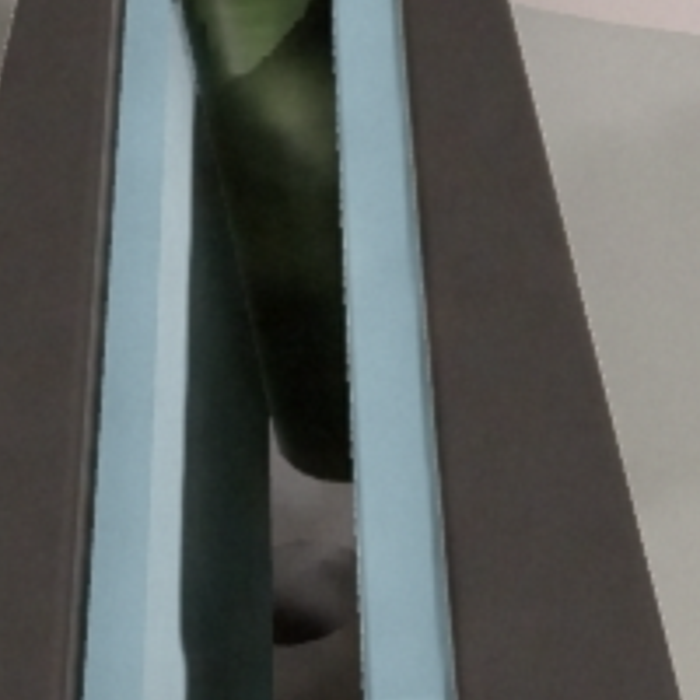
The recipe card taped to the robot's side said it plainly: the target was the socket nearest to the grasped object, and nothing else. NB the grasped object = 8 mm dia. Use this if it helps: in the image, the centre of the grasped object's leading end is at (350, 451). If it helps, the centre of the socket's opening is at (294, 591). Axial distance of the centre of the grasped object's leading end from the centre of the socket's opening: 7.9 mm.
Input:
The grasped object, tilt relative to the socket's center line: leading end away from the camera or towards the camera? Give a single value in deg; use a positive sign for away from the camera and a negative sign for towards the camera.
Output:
9.1

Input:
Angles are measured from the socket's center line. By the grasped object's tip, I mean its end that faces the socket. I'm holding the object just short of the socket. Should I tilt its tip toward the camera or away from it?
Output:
Toward the camera.

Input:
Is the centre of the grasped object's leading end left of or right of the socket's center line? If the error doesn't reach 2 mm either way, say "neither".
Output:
Right

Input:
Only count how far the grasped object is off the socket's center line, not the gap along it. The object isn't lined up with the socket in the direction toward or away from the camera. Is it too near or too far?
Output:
Too far

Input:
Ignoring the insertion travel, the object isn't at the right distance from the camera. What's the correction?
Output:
Bring it closer to the camera.
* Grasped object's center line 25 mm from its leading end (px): (285, 92)
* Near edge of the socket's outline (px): (303, 644)
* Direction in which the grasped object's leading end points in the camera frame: [0.12, 0.77, 0.62]
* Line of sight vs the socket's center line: 50.5°
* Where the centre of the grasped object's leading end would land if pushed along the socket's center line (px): (368, 557)
